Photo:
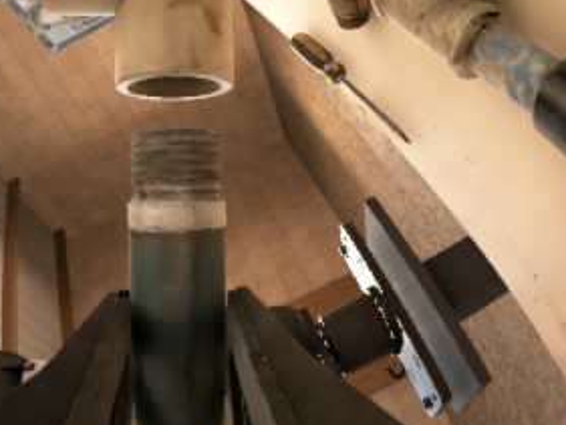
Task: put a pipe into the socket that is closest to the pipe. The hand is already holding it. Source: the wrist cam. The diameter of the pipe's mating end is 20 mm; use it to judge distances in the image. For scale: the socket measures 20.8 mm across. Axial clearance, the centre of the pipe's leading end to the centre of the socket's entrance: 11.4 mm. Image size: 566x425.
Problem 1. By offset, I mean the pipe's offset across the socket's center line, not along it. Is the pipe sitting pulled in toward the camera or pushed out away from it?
Pulled in toward the camera, 3.6 mm.
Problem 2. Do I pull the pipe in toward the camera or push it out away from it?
Push it out away from the camera, 3.6 mm.
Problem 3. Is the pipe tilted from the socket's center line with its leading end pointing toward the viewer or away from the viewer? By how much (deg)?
away, 0.9 deg
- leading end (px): (175, 135)
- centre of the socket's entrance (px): (174, 88)
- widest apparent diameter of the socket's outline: 91 px
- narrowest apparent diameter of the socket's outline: 21 px
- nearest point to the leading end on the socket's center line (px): (175, 137)
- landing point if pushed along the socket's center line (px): (174, 84)
